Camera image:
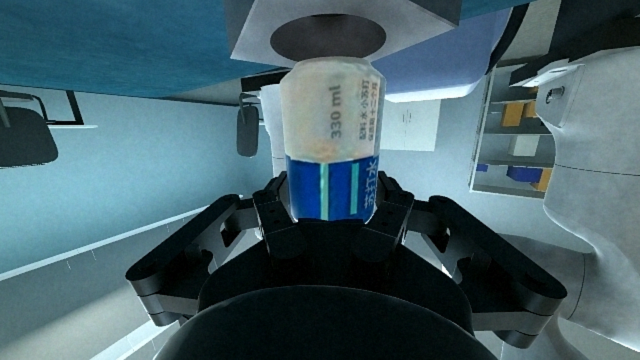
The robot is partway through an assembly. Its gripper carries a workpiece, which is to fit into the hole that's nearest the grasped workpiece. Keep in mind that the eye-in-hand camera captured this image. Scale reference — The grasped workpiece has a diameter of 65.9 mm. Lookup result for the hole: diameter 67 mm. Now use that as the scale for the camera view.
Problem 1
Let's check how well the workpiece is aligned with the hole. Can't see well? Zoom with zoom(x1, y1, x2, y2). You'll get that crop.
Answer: zoom(160, 0, 470, 310)
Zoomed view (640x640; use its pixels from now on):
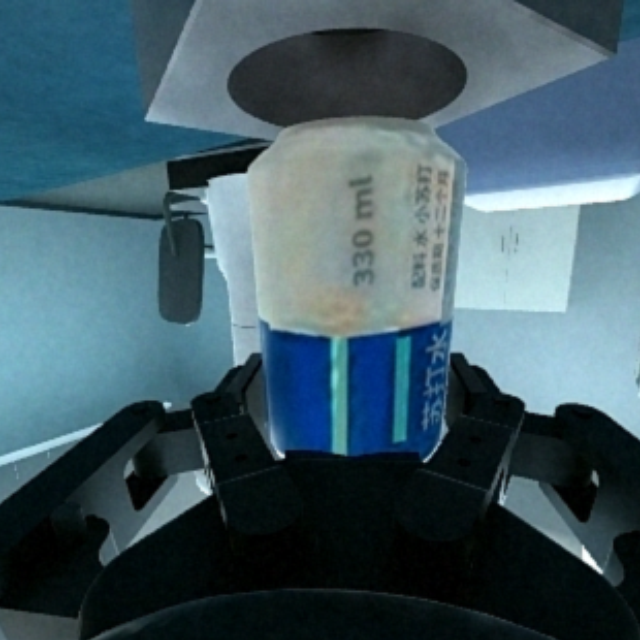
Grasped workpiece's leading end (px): (355, 136)
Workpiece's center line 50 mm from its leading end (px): (354, 302)
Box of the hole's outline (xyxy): [227, 28, 467, 132]
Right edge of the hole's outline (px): (463, 90)
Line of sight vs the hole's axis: 70.0°
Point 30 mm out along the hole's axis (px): (346, 206)
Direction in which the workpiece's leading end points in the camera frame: [-0.02, -0.94, -0.35]
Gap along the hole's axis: 10.3 mm
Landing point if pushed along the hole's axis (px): (355, 96)
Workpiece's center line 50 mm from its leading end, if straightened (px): (355, 304)

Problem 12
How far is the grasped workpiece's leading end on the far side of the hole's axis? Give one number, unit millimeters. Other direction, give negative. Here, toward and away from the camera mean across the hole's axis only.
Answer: 1.4

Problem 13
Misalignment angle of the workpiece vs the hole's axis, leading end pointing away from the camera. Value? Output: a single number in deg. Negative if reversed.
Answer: -5.6

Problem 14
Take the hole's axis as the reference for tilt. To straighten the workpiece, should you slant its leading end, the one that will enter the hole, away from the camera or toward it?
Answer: away

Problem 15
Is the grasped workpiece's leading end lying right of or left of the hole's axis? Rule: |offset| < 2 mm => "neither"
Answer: Right

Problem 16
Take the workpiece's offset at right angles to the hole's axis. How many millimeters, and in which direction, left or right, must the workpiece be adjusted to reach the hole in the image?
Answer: 2.8 mm, left
